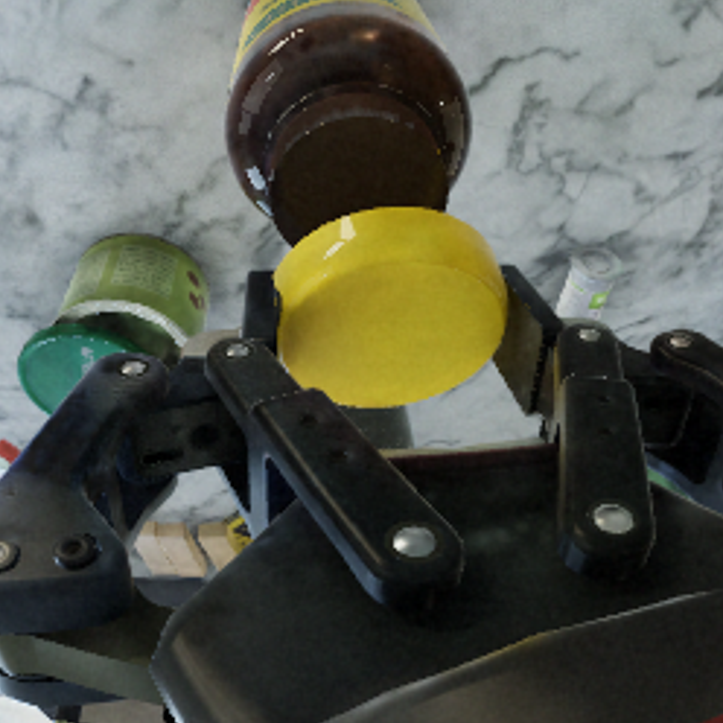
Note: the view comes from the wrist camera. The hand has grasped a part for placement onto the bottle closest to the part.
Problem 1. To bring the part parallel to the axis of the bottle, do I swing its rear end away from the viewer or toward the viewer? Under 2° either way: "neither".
toward
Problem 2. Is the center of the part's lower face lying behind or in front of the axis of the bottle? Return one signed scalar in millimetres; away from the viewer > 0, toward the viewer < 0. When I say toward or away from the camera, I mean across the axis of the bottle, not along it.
9
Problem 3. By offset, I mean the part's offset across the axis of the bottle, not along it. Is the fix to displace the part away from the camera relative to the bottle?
No
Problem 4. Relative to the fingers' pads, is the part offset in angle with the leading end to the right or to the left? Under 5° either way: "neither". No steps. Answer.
neither
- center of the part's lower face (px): (385, 296)
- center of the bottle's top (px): (360, 199)
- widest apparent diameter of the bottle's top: 181 px
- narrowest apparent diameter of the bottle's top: 153 px
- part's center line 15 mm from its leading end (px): (393, 344)
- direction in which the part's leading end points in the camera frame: [-0.03, -0.62, 0.78]
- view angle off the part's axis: 48°
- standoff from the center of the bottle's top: 30 mm
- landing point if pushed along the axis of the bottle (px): (373, 226)
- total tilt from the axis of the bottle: 7°
